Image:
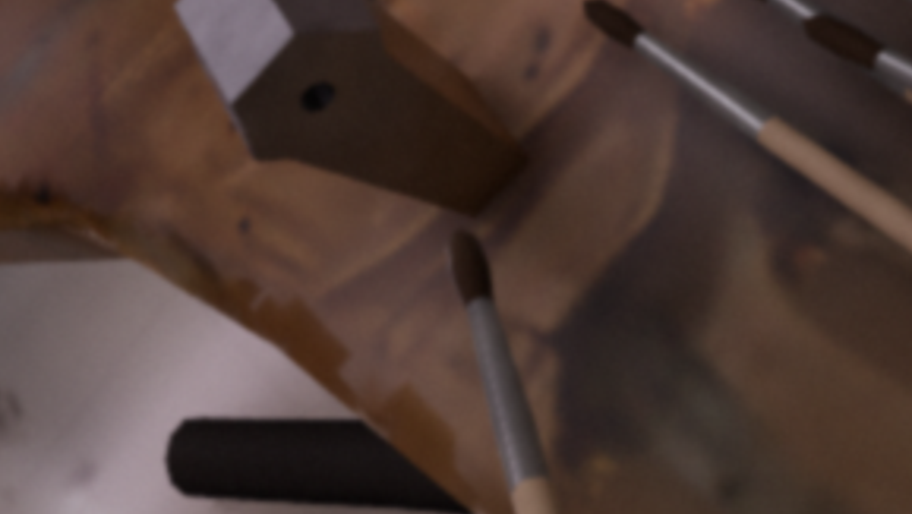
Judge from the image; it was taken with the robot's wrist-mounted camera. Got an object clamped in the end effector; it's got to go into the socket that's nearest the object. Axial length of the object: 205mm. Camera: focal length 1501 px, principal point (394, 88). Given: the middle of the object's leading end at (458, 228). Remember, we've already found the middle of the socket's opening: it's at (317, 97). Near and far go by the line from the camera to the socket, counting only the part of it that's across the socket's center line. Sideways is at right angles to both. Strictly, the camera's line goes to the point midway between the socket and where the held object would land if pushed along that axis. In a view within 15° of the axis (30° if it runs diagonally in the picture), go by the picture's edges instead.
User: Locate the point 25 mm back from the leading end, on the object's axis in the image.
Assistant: (490, 340)
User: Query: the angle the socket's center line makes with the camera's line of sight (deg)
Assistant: 48
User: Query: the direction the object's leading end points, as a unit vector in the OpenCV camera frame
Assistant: [-0.16, -0.60, 0.78]
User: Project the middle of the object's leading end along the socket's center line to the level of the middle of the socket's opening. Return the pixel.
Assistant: (369, 96)
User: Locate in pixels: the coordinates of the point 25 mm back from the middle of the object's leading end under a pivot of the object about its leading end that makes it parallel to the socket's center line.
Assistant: (533, 339)
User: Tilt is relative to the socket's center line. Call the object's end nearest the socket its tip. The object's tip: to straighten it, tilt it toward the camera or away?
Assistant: Toward, by 12°.
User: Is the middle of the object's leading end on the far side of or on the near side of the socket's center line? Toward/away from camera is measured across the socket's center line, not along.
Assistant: Far side
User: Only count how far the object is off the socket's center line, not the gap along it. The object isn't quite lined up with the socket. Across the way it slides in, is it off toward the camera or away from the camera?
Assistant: away
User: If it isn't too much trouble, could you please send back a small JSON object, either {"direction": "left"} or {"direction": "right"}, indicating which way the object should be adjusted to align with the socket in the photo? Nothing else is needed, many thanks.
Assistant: {"direction": "left"}
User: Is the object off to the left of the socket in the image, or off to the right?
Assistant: It's off to the right.
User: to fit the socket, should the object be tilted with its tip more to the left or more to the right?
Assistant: left
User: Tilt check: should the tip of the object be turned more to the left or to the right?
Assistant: left
